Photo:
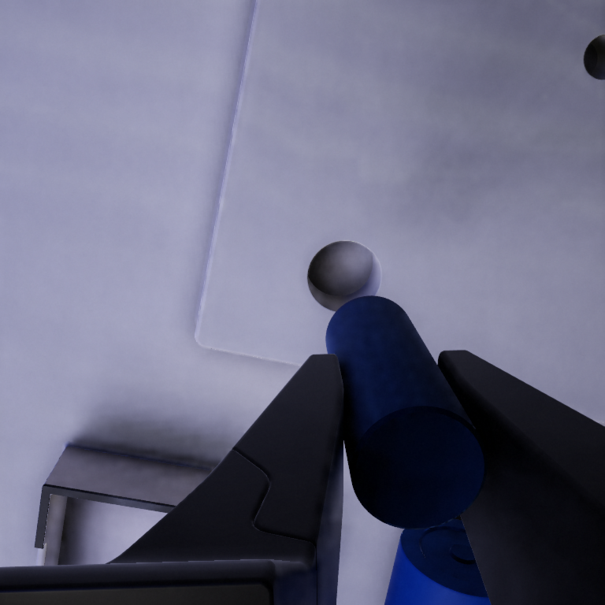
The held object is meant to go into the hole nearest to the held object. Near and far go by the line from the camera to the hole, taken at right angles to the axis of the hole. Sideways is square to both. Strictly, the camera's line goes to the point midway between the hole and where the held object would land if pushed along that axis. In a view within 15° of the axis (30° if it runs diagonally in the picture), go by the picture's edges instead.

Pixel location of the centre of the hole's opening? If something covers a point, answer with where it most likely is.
(344, 277)

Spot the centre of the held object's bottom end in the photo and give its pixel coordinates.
(369, 337)

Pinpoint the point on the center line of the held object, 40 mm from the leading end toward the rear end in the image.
(406, 436)

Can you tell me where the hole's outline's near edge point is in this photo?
(331, 243)

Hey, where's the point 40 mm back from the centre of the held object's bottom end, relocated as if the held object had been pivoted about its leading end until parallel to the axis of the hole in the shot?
(409, 438)

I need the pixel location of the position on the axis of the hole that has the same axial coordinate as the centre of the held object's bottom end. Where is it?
(362, 324)

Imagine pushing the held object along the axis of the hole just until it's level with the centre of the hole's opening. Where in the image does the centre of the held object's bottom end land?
(349, 287)

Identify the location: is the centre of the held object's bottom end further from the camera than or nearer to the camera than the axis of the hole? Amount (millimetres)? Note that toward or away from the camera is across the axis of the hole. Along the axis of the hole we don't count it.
further, 2.8 mm

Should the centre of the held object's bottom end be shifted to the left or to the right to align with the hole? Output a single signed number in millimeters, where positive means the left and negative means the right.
0.3

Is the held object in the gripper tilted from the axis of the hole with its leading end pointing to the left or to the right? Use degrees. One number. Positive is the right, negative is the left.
0
